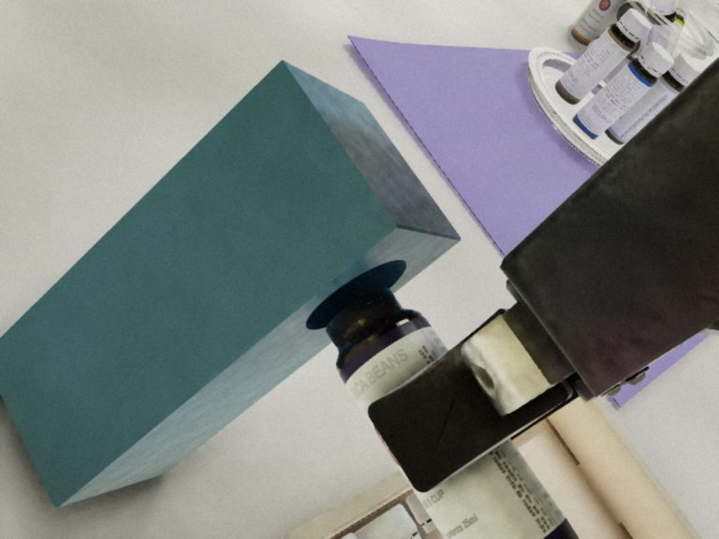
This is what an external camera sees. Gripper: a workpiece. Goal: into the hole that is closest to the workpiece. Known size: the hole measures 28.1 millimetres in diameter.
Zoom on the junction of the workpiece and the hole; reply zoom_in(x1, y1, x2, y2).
zoom_in(180, 99, 620, 539)
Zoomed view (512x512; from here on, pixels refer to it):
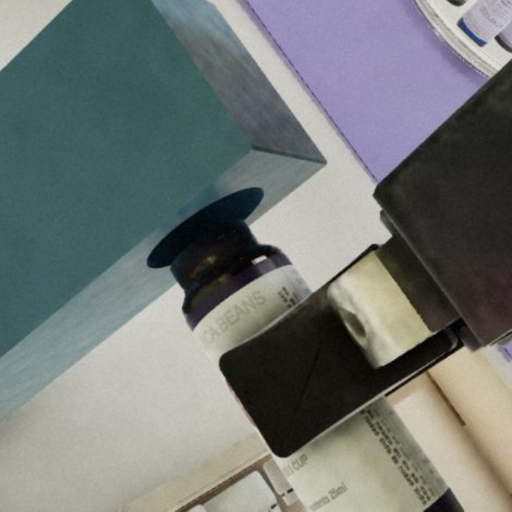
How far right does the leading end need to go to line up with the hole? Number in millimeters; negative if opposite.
1.7
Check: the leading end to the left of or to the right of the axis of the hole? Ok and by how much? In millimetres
left, 1.7 mm
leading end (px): (207, 246)
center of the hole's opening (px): (206, 228)
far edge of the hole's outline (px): (214, 242)
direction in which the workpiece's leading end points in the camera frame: [-0.54, -0.79, 0.29]
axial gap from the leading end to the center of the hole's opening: 3.0 mm
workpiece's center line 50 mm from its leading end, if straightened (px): (348, 462)
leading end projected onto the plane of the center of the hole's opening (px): (200, 234)
